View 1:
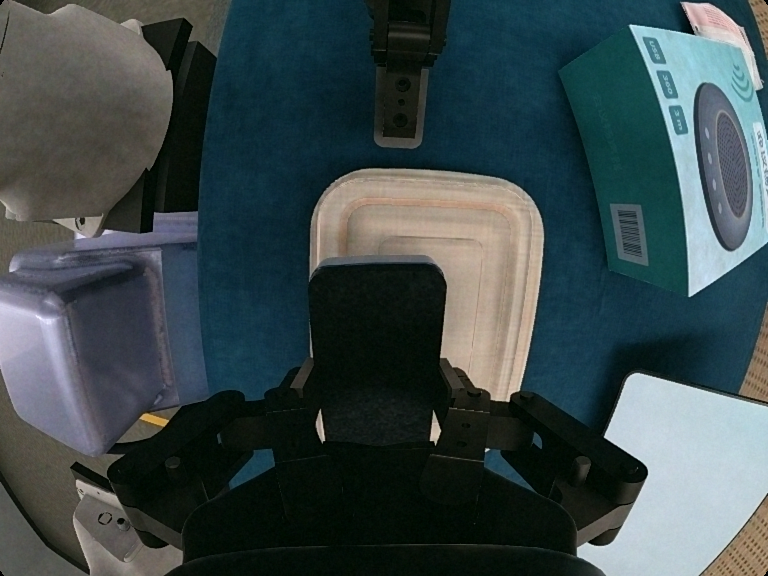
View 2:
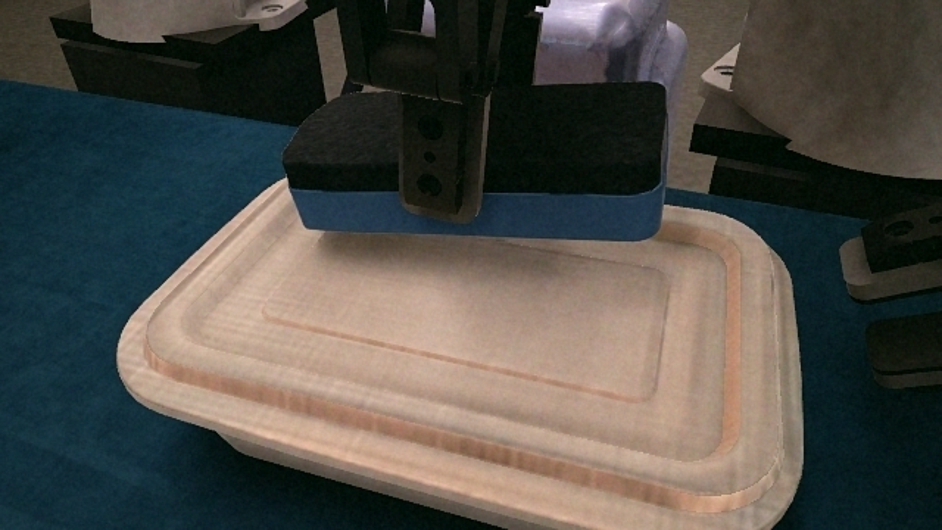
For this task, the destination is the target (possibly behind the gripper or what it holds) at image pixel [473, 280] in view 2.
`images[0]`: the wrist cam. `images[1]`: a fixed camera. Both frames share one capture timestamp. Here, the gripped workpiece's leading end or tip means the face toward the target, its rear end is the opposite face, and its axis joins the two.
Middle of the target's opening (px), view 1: (425, 341)
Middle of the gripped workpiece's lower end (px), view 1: (376, 364)
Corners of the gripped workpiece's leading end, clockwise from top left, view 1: (314, 254), (438, 254), (421, 439), (332, 440)
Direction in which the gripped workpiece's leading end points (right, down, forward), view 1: [-0.03, -0.36, 0.93]
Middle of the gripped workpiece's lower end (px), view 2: (477, 190)
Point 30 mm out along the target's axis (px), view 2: (470, 193)
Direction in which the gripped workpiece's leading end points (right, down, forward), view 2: [0.15, 0.81, 0.57]
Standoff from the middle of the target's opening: 14 mm
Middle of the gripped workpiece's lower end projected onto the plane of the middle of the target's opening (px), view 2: (478, 227)
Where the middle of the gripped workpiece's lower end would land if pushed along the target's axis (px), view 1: (376, 353)
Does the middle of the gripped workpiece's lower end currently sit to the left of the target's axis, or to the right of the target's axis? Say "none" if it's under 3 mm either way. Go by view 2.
none
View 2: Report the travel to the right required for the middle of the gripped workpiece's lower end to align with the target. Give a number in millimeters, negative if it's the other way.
-2
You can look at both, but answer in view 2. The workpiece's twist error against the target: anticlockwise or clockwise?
The twist error is anticlockwise.
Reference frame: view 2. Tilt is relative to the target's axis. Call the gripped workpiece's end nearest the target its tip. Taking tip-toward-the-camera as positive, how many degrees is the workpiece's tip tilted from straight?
2 degrees
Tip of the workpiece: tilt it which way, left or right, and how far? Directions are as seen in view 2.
7° to the left
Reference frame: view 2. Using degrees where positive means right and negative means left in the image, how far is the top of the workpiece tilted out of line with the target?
-7°
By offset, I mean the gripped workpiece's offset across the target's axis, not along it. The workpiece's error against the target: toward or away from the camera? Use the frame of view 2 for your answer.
Away
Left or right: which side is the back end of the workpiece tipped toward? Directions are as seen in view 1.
Left
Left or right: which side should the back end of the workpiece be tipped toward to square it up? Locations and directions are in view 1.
Right
